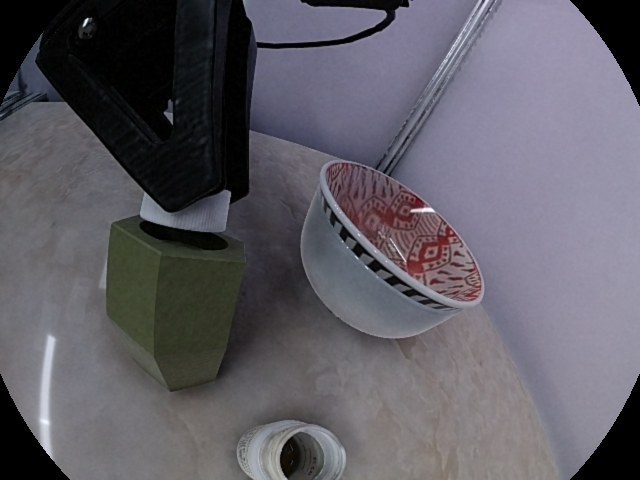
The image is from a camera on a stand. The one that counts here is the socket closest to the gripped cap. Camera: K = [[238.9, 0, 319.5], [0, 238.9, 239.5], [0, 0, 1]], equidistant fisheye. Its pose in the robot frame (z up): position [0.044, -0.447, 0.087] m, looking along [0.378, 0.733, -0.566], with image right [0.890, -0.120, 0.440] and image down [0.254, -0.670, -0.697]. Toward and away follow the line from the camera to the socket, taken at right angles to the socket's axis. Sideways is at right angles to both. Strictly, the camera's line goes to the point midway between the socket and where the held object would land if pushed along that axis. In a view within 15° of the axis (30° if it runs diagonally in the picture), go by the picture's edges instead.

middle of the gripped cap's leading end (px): (182, 222)
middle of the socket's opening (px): (184, 233)
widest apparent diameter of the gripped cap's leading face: 87 px
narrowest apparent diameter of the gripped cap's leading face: 12 px
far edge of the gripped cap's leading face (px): (184, 217)
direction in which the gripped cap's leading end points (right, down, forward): [-0.23, 0.97, 0.09]
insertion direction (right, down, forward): [-0.31, 0.95, 0.10]
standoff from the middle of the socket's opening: 0.36 cm
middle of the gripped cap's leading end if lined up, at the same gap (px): (186, 221)
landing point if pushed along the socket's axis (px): (179, 233)

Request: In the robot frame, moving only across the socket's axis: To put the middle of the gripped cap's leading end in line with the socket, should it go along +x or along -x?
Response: +x

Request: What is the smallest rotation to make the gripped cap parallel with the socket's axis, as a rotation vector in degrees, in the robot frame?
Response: [2, 4, -2]

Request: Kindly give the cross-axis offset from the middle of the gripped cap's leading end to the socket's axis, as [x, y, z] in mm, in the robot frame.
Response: [0.9, 1.8, -1.1]

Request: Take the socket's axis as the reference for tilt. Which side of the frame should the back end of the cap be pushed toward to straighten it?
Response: Right

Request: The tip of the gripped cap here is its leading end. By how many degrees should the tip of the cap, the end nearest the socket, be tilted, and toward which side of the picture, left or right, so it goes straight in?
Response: 4° to the left

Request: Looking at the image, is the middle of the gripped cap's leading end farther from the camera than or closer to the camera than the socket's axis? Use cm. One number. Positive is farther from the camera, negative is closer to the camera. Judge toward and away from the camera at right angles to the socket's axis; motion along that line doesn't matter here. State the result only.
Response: -0.19

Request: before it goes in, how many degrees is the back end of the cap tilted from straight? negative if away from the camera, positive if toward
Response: -3°
